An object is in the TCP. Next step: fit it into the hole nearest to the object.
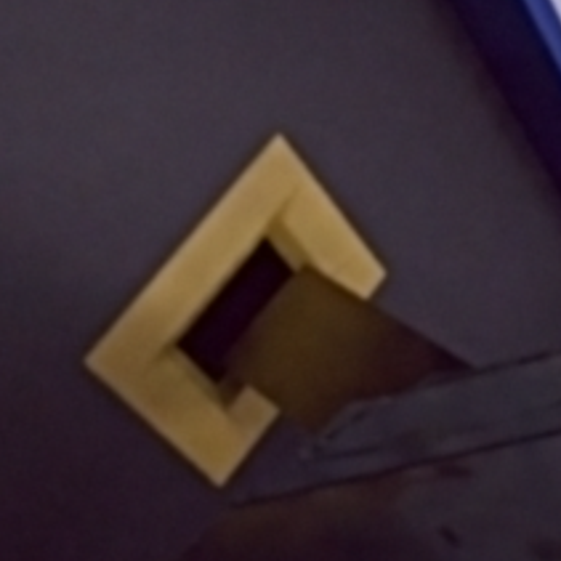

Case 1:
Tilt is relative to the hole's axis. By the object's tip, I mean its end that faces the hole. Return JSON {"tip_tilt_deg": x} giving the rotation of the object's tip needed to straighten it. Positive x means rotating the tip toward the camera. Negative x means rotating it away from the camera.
{"tip_tilt_deg": 4}
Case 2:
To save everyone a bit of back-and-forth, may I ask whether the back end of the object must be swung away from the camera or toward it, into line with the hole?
Away
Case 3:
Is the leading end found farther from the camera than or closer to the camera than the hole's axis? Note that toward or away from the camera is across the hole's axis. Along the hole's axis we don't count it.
Farther
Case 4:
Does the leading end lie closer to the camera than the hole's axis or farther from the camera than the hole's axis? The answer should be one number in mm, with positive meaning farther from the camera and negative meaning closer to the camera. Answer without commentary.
2.1
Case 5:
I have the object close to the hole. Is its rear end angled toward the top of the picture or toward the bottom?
Bottom
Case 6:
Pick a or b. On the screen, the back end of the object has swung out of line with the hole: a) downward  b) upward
a
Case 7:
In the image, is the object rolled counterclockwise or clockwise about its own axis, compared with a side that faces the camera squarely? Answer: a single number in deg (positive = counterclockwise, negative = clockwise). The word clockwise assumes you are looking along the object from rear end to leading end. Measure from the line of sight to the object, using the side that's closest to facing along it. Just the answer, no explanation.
-6
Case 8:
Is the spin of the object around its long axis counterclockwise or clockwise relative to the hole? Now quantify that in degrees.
6 degrees counterclockwise
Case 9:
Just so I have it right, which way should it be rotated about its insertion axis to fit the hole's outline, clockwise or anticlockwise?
Clockwise
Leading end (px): x=278, y=325
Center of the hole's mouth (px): x=250, y=313
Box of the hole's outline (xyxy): [168, 221, 324, 405]
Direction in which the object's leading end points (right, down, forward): [-0.62, -0.40, 0.68]
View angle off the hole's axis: 36 degrees
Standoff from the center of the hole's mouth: 1.4 mm
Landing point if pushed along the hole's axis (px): x=268, y=323
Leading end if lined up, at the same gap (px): x=259, y=316
